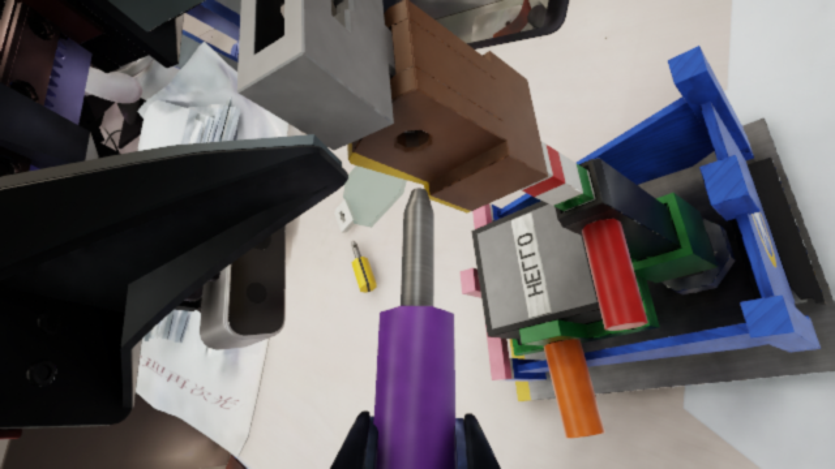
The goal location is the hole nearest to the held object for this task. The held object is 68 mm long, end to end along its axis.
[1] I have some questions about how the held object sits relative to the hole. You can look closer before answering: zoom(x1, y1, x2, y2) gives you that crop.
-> zoom(270, 70, 530, 330)
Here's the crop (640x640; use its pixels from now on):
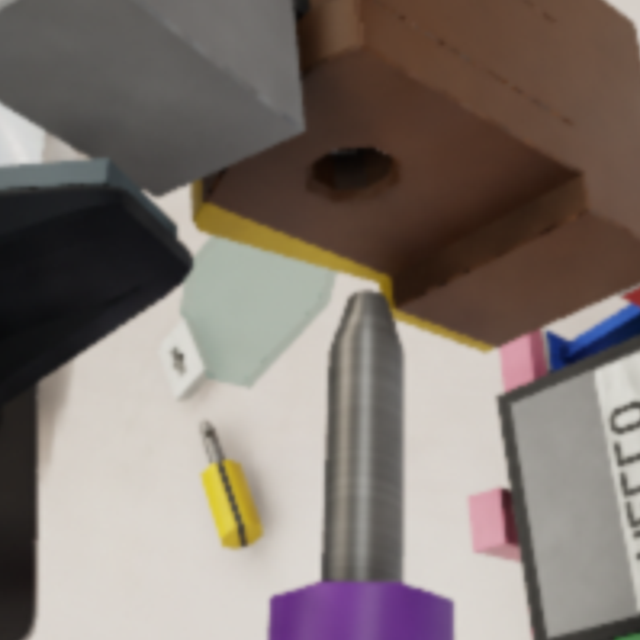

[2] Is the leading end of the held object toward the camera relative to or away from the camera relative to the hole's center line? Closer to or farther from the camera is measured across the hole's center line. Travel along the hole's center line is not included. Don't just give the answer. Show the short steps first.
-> Leading end at (367, 298), hole at (352, 174)
Gap along the axis ≈ 11.1 mm
Pushed straight in, it lands at (356, 196)
Its miss has a component of 22.4 px away from the camera
Scale that way ≈ 5.56 px/mm
Offset = 22.4 / 5.56 = 4.0 mm
=> Away

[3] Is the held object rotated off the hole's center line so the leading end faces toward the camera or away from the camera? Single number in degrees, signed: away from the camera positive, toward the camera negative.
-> 4

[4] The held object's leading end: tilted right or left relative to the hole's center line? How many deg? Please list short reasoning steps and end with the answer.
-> Leading end at (367, 298)
30 mm back along its center line: (362, 607)
If it were straight, that would be at (402, 612)
The difference has a component of 39.1 px left
At about 11.83 px/mm, that's 39.1 / 11.83 = 3.3 mm
Its rear end leans asin(3.3 / 30) = 6° that way, so its leading end points right
=> Right, 6°
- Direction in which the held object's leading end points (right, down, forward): [0.02, -0.90, 0.44]
